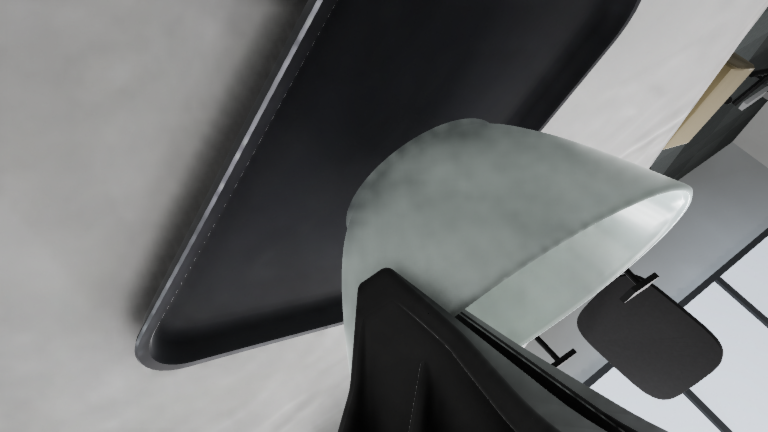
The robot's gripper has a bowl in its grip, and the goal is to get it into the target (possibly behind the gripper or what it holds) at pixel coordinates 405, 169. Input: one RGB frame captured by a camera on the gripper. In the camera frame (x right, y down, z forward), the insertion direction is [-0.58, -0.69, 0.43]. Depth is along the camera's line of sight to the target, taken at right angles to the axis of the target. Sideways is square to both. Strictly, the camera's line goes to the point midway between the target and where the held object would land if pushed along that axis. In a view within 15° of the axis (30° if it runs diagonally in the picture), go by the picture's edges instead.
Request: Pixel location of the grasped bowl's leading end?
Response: x=423, y=185
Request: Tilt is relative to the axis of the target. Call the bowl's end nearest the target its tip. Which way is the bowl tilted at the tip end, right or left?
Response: Right
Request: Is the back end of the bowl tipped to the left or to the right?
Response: left
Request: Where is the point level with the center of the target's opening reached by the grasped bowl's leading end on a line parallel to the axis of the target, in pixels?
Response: x=401, y=161
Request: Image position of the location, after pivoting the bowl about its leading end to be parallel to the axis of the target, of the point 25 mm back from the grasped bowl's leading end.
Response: x=469, y=234
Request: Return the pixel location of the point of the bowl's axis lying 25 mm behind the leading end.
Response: x=463, y=239
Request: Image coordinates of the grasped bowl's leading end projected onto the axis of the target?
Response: x=426, y=192
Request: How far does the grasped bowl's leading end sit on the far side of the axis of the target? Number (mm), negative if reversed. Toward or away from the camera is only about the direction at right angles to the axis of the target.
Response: -6.8
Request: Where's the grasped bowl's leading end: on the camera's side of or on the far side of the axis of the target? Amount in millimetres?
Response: 6.8 mm to the camera's side
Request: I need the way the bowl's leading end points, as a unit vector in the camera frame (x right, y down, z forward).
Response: [-0.50, -0.75, 0.43]
